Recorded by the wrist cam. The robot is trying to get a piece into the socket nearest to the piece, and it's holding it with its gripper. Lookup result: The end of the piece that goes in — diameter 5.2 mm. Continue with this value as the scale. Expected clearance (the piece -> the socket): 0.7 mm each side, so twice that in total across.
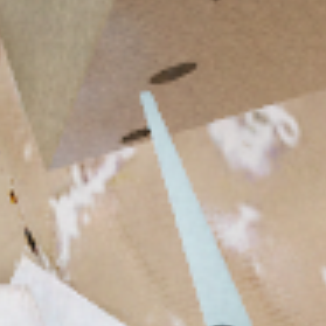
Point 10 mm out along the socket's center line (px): (199, 143)
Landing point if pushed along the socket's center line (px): (142, 86)
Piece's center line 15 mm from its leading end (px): (182, 197)
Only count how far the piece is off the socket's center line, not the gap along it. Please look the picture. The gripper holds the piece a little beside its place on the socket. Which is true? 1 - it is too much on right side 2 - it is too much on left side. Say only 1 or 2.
2
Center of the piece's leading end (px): (145, 94)
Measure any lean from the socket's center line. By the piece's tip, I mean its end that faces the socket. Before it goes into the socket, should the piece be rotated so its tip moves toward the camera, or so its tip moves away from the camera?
It should be rotated so its tip moves toward the camera.
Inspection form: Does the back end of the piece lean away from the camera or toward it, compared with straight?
The back end leans 7° toward the camera.
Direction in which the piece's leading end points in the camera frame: [-0.33, -0.88, 0.35]
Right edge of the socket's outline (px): (197, 64)
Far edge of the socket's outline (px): (175, 79)
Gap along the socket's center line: 1 mm
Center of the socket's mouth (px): (173, 73)
